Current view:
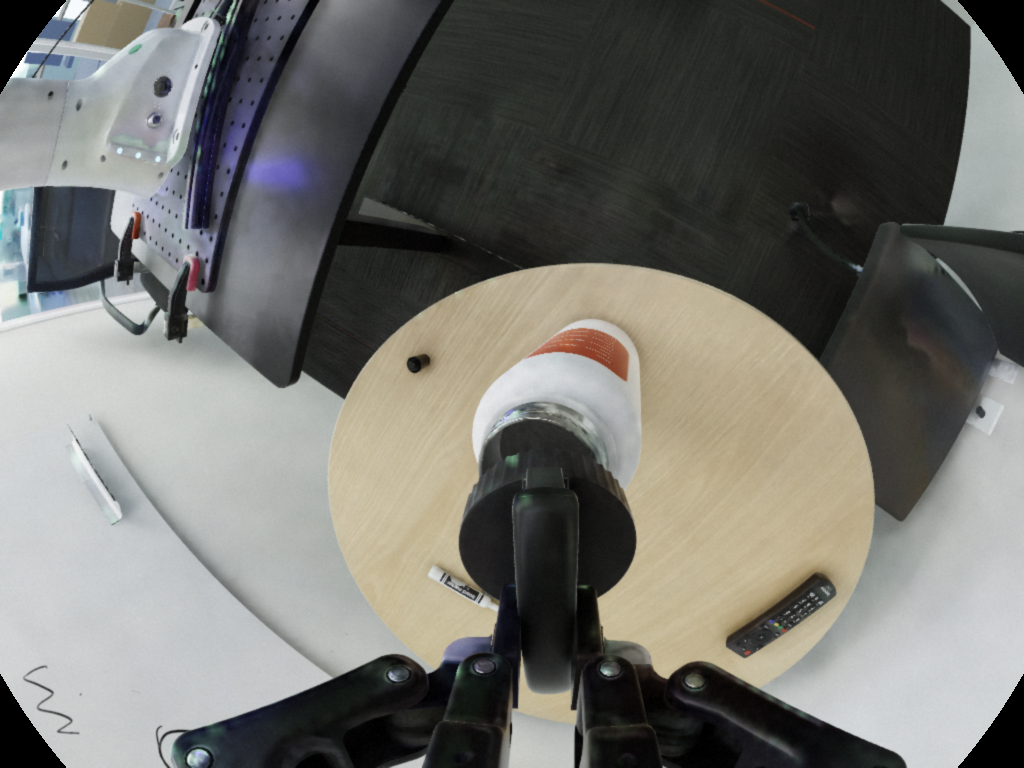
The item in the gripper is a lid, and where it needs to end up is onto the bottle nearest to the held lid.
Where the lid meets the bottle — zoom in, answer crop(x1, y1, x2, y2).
crop(330, 360, 730, 760)
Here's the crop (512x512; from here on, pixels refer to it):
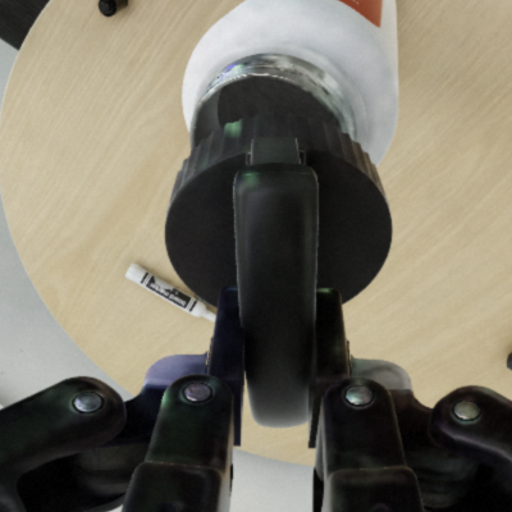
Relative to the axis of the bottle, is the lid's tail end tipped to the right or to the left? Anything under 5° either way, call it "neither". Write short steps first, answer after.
Leading end at (277, 206)
50 mm back along its center line: (278, 317)
If it were straight, that would be at (232, 311)
The difference has a component of 43.4 px to the right
At about 3.97 px/mm, that's 43.4 / 3.97 = 10.9 mm
Its tail end leans asin(10.9 / 50) = 13° that way, so its leading end points to the left
Final answer: right
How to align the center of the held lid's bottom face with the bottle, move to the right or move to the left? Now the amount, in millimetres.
11.6 mm left
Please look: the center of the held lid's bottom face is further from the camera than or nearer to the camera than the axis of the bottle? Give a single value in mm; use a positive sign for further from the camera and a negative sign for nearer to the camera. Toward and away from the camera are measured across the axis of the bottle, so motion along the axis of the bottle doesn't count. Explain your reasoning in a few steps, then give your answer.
Leading end at (277, 206), bottle at (265, 149)
Gap along the axis ≈ 16.0 mm
Pushed straight on, it lands at (287, 181)
Its miss has a component of 19.9 px further from the camera
Scale that way ≈ 2.4 px/mm
Offset = 19.9 / 2.4 = 8.3 mm
Final answer: 8.3
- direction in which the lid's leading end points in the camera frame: [0.07, -0.27, 0.96]
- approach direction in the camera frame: [0.29, -0.26, 0.92]
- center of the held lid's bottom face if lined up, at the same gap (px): (253, 172)
